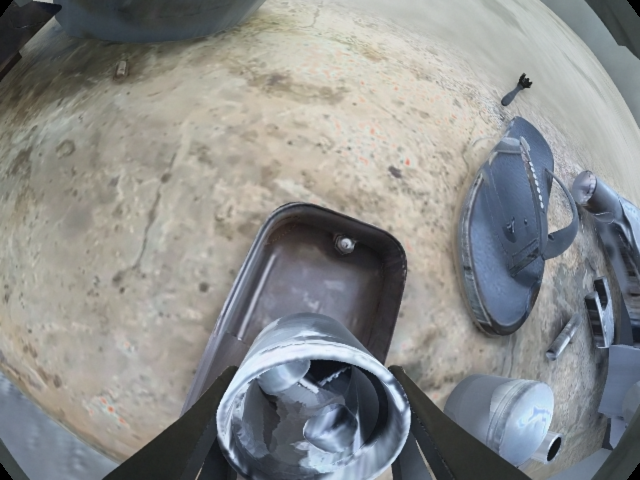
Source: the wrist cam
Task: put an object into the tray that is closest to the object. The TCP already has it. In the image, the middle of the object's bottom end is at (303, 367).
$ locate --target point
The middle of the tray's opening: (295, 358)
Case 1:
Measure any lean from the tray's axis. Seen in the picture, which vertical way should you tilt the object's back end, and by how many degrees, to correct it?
Up, 11°
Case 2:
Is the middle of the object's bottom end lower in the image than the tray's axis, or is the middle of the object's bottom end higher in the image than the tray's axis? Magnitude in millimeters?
3.3 mm lower
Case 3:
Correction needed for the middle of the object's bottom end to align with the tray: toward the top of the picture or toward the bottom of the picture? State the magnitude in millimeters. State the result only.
3.3 mm up
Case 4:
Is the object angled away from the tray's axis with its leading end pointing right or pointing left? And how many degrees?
9° right
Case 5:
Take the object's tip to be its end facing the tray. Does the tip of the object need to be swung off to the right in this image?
No.
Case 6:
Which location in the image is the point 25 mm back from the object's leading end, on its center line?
(300, 389)
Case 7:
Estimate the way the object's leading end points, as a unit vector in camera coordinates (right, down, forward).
[-0.02, 0.08, 1.00]
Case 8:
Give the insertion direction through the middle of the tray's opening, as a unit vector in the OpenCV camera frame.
[-0.17, 0.26, 0.95]
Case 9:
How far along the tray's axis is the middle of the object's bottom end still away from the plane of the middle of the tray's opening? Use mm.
Unclear from nearly end-on: about 0 to 13 mm. A look from the side would help.
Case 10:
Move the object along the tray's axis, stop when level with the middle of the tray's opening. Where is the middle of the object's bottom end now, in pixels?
(301, 364)
